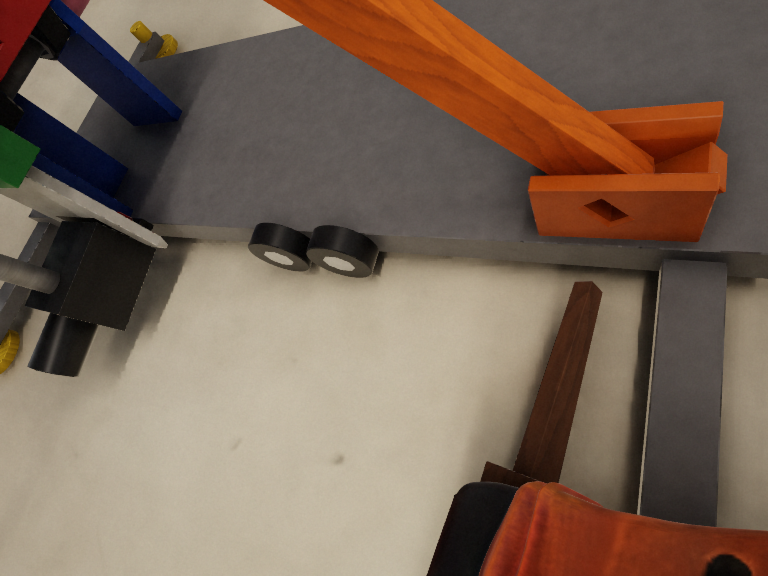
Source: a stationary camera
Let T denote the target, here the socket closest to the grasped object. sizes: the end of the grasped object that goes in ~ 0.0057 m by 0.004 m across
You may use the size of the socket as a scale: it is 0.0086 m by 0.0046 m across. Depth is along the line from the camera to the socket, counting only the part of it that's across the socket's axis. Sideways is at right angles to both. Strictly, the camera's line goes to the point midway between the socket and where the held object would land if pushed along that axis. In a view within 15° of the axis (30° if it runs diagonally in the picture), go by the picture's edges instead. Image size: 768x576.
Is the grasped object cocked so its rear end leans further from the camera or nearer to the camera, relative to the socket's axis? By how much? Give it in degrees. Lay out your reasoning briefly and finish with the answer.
If it were straight, the grasped object would be seen about 69° from end-on
It's seen about 64° from end-on
Its rear end leans 69 - 64 = 5° nearer to the camera, so its leading end points further from the camera
Answer: Nearer, 5°
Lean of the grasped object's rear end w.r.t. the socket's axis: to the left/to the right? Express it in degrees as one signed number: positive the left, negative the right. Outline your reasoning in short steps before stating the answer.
Leading end at (588, 286)
30 mm back along its center line: (549, 427)
If it were straight, that would be at (570, 434)
The difference has a component of 21.2 px to the left
At about 5.87 px/mm, that's 21.2 / 5.87 = 3.6 mm
Its rear end leans asin(3.6 / 30) = 7° that way, so its leading end points to the right
Answer: 7
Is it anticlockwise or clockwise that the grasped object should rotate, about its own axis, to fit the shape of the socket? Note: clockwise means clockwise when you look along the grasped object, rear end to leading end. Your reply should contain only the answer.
Anticlockwise
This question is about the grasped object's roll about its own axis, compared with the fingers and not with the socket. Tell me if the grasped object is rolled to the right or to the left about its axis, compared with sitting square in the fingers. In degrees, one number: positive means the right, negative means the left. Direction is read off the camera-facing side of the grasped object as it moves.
11
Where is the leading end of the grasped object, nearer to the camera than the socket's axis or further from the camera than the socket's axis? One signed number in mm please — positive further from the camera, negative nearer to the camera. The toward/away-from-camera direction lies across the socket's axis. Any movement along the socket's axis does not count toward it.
1.6
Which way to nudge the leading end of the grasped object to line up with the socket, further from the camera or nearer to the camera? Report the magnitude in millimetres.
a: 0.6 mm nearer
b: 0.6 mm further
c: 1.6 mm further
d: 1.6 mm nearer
d
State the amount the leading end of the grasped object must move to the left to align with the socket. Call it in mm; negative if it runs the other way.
-1.5
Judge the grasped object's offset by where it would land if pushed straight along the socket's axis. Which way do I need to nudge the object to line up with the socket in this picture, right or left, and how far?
Right, 1.5 mm
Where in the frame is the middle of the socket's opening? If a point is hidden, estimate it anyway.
(605, 213)
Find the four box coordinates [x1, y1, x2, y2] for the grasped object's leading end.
[573, 280, 603, 292]
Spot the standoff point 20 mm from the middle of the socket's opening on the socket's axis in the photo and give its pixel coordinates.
(594, 301)
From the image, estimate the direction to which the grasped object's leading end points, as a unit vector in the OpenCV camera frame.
[0.38, -0.88, 0.30]
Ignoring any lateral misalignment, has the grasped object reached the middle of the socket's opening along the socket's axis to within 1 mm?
No
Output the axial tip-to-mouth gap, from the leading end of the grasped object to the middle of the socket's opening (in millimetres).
16.3 mm
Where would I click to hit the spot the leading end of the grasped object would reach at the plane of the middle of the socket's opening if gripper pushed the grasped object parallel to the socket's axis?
(597, 216)
